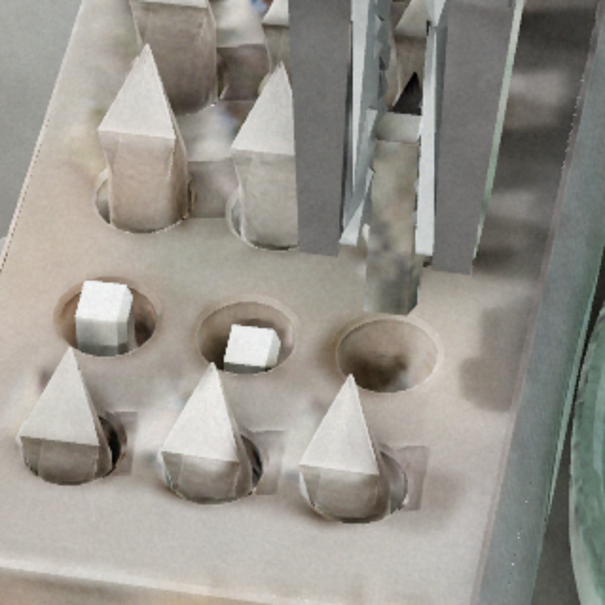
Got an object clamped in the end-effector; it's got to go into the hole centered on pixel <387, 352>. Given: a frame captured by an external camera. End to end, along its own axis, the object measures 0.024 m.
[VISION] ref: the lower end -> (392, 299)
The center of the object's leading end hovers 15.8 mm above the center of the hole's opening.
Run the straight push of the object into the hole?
Not yet. Swing the object's top 3.2° to the left and 12.3° toward the viewer, pivoting on its lower end. Move the object 6.0 mm away from the viewer. Then slide it straight in.

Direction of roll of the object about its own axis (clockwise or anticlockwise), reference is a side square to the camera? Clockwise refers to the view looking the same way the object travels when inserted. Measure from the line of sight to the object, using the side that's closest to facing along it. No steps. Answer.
clockwise
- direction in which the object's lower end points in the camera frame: [0.01, 0.82, 0.57]
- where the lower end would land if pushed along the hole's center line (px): (392, 389)
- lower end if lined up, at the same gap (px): (387, 261)
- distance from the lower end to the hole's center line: 6.0 mm
